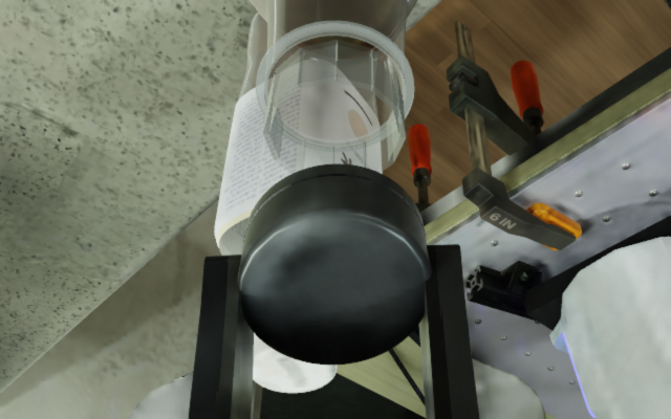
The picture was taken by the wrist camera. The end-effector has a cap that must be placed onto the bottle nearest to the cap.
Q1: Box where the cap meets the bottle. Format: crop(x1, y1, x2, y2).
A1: crop(160, 39, 540, 419)
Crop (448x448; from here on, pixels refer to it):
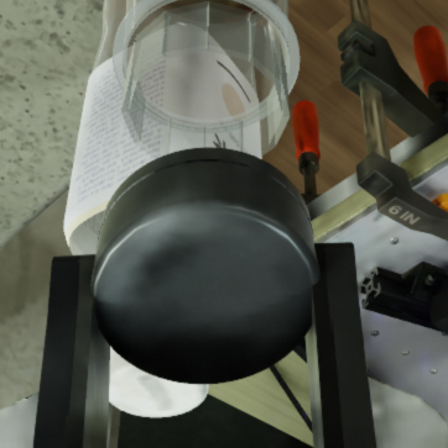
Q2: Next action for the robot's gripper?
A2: Swing the cap's rear end 16° farther from the camera, pivoting on its leading end. Move the cap 8 mm closer to the camera. Then push it straight on.
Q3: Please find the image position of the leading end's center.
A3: (205, 239)
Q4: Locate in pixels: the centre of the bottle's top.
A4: (205, 114)
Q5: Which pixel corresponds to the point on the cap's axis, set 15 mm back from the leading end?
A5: (204, 290)
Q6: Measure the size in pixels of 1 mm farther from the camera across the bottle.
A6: 3.9
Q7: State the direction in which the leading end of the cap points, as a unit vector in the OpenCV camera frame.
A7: [0.01, -0.52, 0.85]
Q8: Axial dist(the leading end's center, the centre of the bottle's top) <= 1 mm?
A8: No
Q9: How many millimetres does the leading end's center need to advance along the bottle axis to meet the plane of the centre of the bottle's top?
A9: 26 mm
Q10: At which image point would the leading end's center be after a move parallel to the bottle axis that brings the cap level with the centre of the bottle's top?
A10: (207, 143)
